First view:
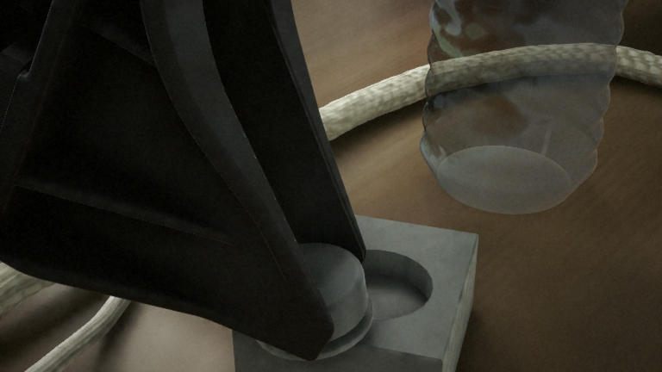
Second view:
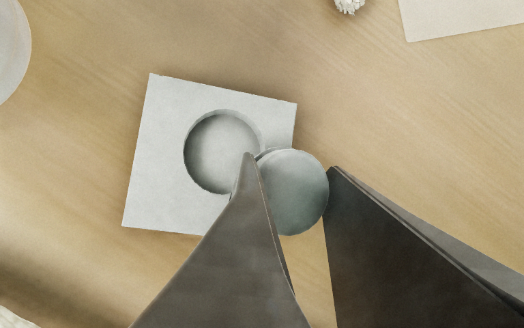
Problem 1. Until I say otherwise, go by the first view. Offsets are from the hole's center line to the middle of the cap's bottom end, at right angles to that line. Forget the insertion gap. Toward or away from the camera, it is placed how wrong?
Too much toward the camera
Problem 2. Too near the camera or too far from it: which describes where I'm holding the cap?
Too near the camera.
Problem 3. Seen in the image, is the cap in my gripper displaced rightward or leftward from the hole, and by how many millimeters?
Leftward, 15.9 mm
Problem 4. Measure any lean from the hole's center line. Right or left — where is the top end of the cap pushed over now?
It is pushed over to the left.
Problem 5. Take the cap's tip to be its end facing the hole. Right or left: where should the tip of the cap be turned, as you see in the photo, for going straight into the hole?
left
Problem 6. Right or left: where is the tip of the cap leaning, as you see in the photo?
right
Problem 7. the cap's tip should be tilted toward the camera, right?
yes
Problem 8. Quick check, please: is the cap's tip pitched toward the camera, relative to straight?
No
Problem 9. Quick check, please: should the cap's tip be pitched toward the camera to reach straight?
Yes
